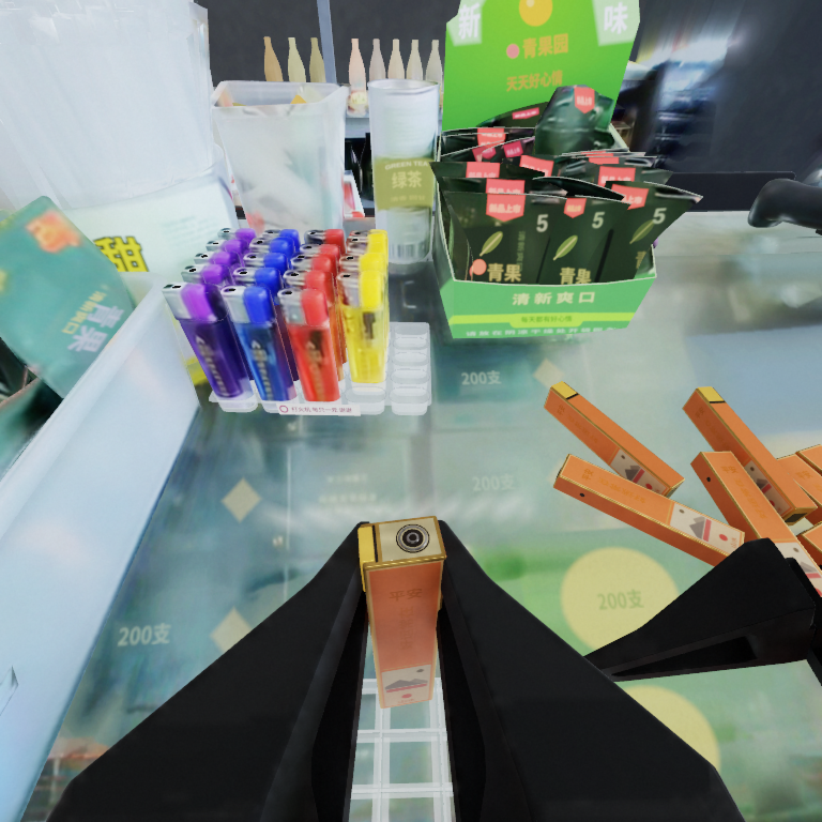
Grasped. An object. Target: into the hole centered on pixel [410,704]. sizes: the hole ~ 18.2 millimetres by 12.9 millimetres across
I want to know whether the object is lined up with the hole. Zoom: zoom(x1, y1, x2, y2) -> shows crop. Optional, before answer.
zoom(320, 590, 490, 760)
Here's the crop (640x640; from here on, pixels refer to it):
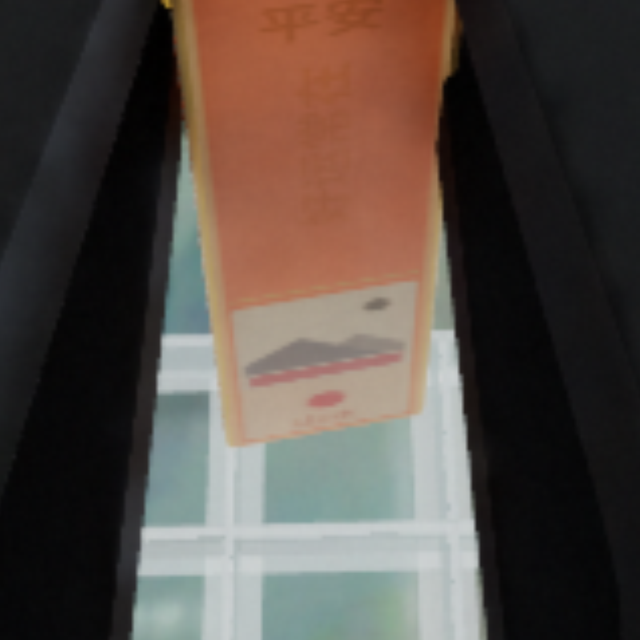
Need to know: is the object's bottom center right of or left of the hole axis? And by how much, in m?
0.0020 m left
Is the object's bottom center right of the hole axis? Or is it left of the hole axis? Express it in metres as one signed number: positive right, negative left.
-0.0020
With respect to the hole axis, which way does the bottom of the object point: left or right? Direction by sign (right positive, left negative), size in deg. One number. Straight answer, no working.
1
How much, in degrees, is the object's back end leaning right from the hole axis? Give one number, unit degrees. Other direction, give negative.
-1
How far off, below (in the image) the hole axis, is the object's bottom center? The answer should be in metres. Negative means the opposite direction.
-0.0046
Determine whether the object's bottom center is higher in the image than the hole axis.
Yes
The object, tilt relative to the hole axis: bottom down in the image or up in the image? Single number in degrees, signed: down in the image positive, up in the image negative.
9
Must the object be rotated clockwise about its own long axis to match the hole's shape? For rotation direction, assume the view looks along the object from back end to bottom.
Yes
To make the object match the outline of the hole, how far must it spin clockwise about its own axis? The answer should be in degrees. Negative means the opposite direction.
7
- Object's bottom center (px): [317, 360]
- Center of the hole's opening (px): [339, 431]
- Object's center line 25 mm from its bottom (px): [315, 238]
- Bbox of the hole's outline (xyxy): [235, 341, 447, 528]
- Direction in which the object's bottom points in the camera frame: [0.00, 0.79, 0.61]
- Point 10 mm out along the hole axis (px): [340, 410]
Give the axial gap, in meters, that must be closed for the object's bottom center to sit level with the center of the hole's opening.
Unclear when looking along the axis: probably 0.0000 to 0.0140 m. A side view would help.
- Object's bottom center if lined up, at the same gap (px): [339, 424]
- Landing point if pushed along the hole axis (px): [317, 369]
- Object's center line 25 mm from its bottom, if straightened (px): [317, 293]
